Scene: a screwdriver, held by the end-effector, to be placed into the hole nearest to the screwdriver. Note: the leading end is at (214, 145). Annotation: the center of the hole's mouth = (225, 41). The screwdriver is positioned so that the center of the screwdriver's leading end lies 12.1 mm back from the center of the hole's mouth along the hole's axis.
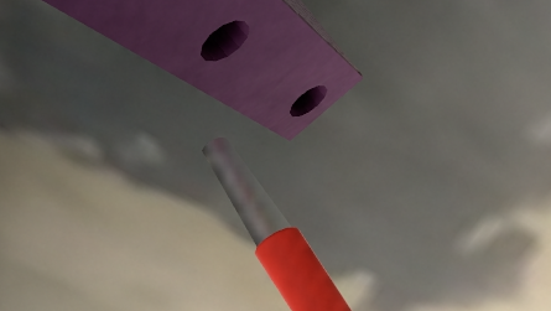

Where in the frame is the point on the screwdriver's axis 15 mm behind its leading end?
(280, 246)
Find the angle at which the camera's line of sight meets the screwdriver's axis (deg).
65
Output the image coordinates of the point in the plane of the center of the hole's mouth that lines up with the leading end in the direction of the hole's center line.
(153, 69)
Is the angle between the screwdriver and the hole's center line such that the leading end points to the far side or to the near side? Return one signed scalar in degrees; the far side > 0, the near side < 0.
1
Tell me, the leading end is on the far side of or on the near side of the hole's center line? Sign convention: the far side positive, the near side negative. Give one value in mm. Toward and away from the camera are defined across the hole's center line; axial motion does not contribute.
-4.7
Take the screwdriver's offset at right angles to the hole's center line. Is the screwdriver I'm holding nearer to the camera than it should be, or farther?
It's nearer than it should be.
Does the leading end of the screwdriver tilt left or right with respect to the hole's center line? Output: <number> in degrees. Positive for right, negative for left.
6
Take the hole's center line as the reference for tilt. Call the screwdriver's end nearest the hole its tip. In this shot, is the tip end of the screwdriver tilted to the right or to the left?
It's tilted to the right.
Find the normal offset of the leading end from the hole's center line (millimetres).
10.3
